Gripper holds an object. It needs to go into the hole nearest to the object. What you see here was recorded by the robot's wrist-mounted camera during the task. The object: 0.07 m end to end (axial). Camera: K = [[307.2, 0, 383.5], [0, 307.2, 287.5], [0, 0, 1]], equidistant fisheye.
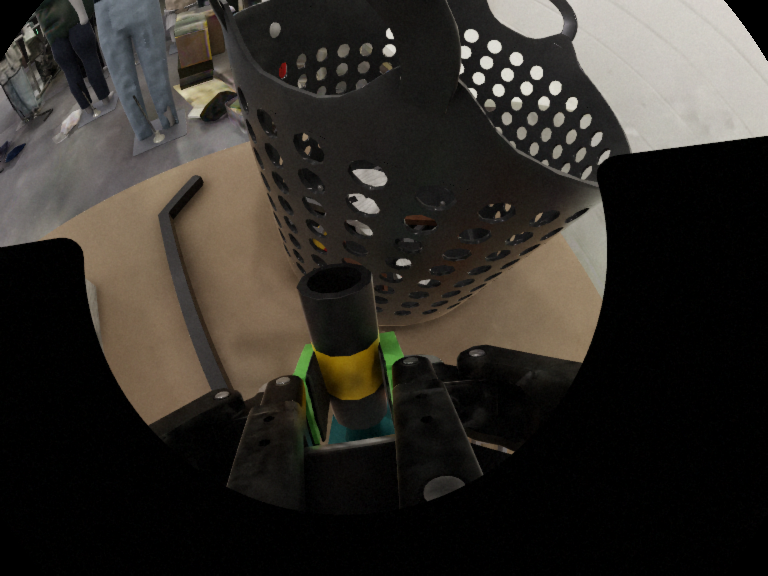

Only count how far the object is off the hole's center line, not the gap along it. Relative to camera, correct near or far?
Near
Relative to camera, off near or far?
Far
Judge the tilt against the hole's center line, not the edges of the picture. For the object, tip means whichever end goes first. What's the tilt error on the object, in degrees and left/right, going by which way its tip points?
2° right
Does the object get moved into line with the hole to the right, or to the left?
right
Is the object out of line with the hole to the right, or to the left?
left
